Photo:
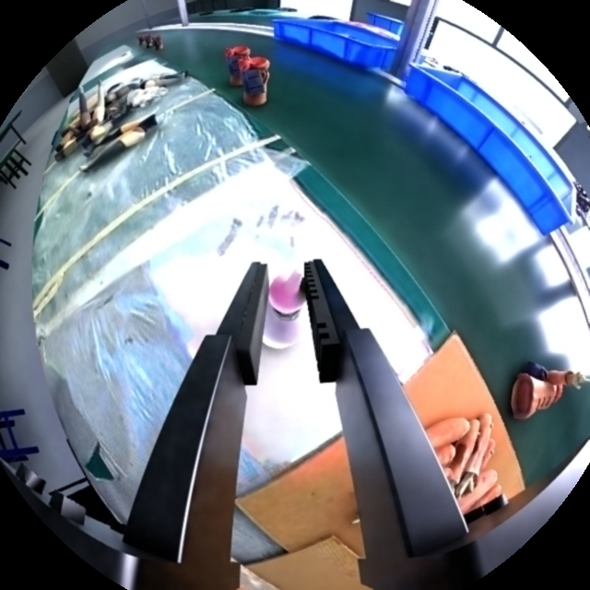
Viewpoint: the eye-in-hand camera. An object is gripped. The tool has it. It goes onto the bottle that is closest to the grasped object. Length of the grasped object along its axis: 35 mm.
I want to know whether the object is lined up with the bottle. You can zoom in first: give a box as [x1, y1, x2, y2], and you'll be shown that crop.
[250, 230, 350, 330]
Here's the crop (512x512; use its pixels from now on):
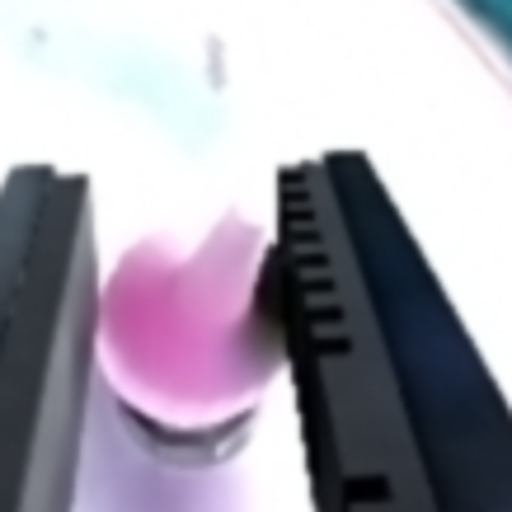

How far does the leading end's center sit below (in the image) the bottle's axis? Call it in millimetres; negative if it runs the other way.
-3.7

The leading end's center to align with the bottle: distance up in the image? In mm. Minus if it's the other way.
-3.7

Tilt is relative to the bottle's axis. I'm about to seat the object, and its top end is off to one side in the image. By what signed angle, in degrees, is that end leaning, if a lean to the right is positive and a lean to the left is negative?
6°

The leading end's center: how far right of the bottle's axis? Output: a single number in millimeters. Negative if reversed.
-0.2

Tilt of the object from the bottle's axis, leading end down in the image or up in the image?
up

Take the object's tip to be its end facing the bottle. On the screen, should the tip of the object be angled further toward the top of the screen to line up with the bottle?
No
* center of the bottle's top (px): (189, 382)
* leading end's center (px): (188, 334)
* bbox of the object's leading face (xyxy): [95, 244, 281, 428]
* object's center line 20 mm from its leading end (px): (216, 272)
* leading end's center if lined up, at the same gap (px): (189, 375)
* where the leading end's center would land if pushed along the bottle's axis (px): (188, 342)
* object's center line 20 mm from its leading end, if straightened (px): (190, 256)
